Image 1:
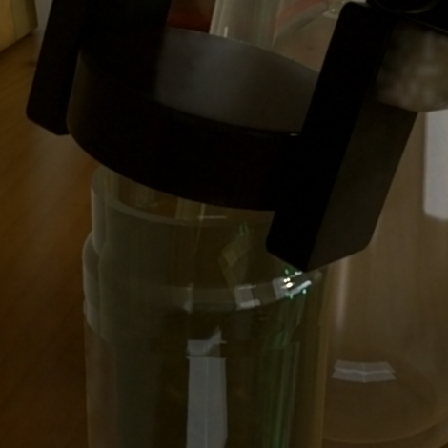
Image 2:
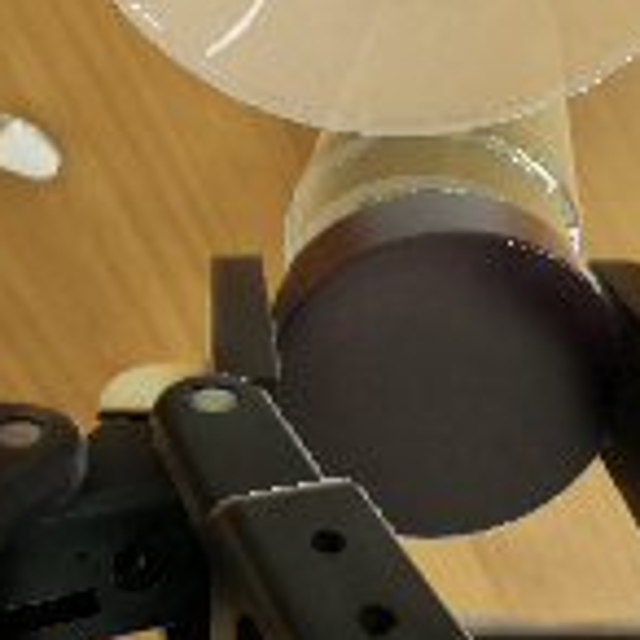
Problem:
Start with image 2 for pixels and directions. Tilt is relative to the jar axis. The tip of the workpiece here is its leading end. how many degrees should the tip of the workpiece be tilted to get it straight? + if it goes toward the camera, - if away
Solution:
+5°

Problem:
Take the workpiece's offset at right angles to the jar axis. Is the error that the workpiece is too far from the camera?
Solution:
Yes

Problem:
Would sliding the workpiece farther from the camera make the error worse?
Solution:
Yes

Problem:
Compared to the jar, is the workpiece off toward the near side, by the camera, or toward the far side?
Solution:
Toward the far side, 2.3 mm.

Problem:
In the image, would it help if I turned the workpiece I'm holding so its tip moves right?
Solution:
Yes
